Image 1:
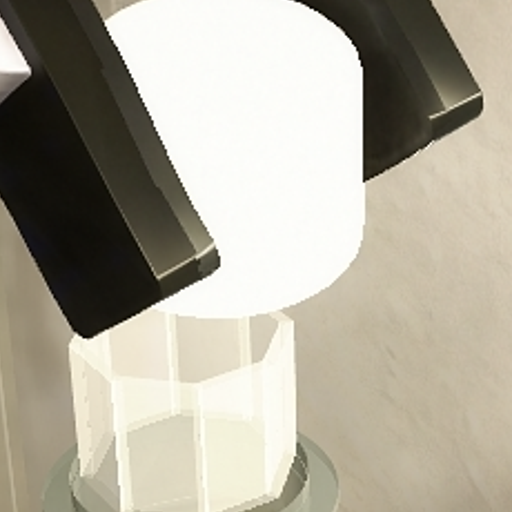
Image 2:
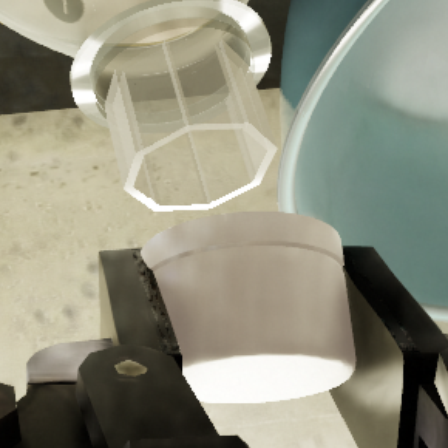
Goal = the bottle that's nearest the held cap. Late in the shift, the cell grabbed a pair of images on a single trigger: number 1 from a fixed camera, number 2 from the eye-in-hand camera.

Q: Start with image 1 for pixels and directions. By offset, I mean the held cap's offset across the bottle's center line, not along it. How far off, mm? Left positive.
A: -5 mm
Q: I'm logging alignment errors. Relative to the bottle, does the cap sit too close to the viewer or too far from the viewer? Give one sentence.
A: It sits too close to the viewer.
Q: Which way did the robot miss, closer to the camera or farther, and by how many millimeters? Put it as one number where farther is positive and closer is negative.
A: -1 mm
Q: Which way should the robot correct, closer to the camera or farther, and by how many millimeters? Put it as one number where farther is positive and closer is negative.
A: +1 mm
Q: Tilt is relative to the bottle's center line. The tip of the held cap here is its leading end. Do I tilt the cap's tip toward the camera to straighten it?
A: Yes.
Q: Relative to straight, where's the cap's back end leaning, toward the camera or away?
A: It's leaning toward the camera.
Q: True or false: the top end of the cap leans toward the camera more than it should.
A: True
